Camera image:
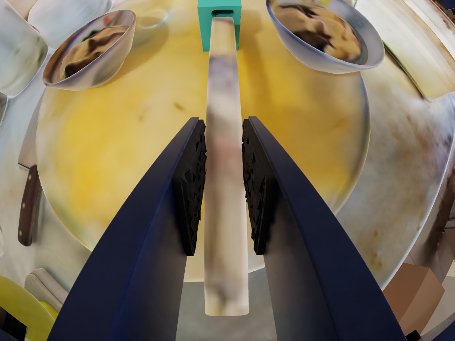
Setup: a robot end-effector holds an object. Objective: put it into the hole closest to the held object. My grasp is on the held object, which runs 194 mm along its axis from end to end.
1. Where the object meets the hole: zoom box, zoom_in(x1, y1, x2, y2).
zoom_in(150, 0, 260, 110)
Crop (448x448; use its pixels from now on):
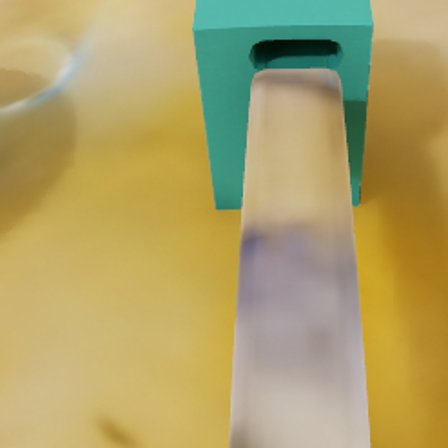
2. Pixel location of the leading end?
[296, 82]
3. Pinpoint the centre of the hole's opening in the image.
[296, 55]
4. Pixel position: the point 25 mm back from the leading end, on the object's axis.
[296, 141]
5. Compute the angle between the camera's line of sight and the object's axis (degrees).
27.9
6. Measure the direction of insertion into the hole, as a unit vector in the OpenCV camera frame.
[-0.03, -0.98, 0.20]
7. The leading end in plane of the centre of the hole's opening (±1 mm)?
No
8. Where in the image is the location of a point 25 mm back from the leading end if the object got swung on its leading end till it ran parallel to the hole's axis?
[298, 156]
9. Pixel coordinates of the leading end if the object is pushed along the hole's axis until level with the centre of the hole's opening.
[295, 45]
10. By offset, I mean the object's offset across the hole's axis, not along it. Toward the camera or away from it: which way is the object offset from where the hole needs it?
Toward
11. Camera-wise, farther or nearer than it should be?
Nearer
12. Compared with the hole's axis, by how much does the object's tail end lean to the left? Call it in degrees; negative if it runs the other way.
+0.5
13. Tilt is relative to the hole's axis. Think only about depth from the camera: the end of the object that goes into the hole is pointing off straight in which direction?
Away from the camera
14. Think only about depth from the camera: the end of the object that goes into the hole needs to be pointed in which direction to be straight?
Toward the camera
